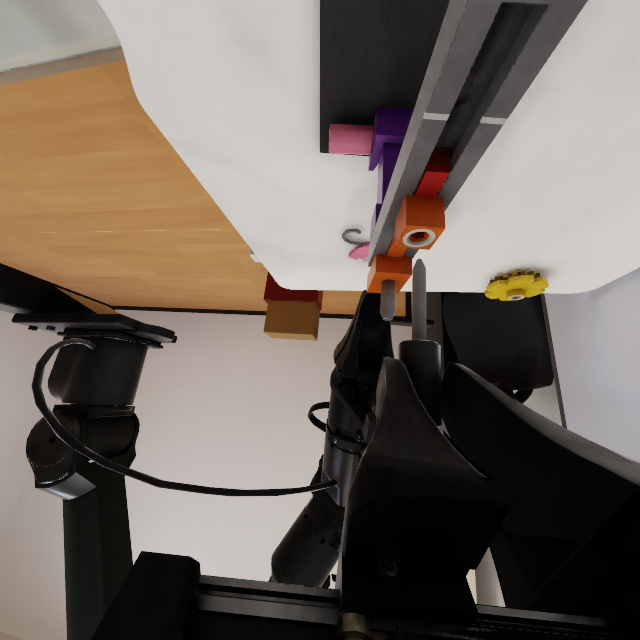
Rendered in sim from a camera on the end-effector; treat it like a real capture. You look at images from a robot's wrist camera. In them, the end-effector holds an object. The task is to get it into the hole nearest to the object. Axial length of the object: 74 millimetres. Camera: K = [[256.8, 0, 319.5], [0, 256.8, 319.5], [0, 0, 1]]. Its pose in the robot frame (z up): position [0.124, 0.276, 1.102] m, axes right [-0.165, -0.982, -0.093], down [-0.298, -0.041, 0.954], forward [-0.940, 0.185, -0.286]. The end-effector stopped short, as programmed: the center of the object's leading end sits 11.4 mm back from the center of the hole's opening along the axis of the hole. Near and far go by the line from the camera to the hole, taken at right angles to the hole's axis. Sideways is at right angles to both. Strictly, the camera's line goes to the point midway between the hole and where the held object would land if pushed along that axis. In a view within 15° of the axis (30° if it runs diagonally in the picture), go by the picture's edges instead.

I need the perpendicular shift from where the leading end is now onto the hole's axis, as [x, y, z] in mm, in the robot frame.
[0.0, 0.1, 0.0]
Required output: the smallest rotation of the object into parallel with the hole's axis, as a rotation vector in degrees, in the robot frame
[0, 4, 0]
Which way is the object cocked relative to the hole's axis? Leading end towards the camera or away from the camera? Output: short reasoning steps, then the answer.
If it were straight, the object would be seen about 60° from end-on
It's seen about 64° from end-on
Its tail end leans 64 - 60 = 4° away from the camera, so its leading end points towards the camera
Answer: towards
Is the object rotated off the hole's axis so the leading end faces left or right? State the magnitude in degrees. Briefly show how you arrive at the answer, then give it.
Leading end at x=419, y=259
50 mm back along its center line: x=418, y=365
If it were straight, that would be at x=421, y=364
The difference has a component of 2.4 px left
At about 2.51 px/mm, that's 2.4 / 2.51 = 1.0 mm
Its tail end leans asin(1.0 / 50) = 1° that way, so its leading end points right
Answer: 1° right
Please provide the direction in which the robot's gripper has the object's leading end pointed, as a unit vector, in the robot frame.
[0.07, -0.01, -1.00]
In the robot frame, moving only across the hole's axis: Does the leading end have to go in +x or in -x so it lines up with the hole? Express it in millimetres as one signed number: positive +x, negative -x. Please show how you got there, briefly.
Move right ≈ -0.1 mm, along [0.19, -0.98, 0.00]
Move away from the camera ≈ -0.1 mm, along [-0.98, -0.19, 0.00]
x: -0.1 × 0.19 + -0.1 × -0.98 = 0.1 mm
Answer: 0.1
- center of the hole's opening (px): x=418, y=238
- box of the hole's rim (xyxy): [407, 232, 429, 244]
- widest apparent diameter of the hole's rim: 22 px
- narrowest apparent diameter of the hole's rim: 12 px
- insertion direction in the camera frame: [0.09, -0.95, 0.29]
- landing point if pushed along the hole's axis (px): x=418, y=238
